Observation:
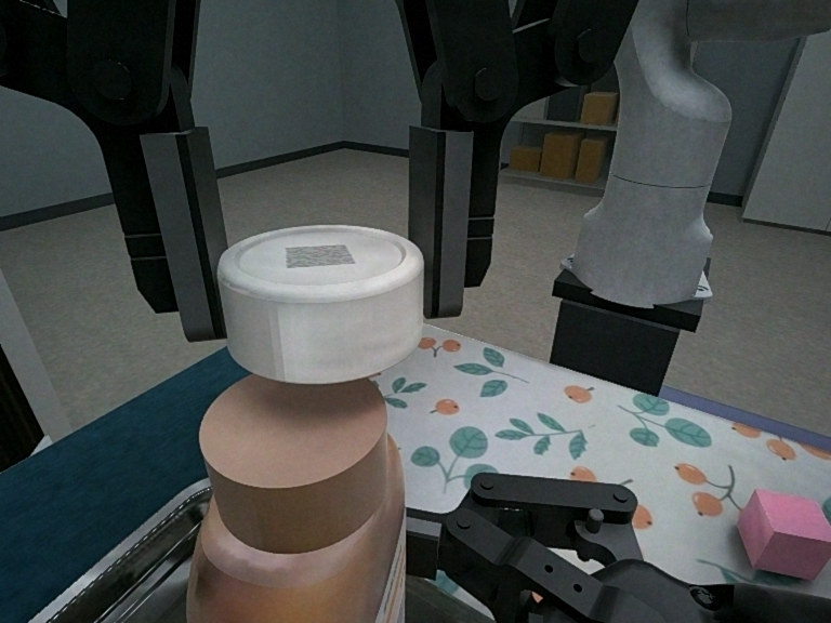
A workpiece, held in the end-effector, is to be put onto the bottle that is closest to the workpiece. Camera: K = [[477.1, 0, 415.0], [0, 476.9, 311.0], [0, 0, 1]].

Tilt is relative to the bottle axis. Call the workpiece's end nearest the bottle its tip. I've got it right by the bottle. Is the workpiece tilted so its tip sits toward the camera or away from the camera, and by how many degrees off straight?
Tip toward the camera, 3°
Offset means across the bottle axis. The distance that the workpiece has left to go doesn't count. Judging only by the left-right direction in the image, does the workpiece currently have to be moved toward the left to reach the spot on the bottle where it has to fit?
Yes
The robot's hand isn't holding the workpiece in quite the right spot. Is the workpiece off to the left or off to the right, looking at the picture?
It's off to the right.
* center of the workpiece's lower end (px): (328, 330)
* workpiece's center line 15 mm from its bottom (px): (323, 265)
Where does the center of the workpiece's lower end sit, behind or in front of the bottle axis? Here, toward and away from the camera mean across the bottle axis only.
behind
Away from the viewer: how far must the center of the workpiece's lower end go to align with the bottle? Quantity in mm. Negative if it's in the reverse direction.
-13.0
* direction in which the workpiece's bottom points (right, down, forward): [-0.02, 0.89, 0.45]
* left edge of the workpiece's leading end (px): (227, 340)
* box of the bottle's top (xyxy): [199, 361, 387, 487]
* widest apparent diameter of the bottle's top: 191 px
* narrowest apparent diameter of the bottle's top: 121 px
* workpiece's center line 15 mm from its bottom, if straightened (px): (322, 267)
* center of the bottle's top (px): (296, 414)
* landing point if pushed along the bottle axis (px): (331, 371)
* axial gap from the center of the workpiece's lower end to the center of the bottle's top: 11.2 mm
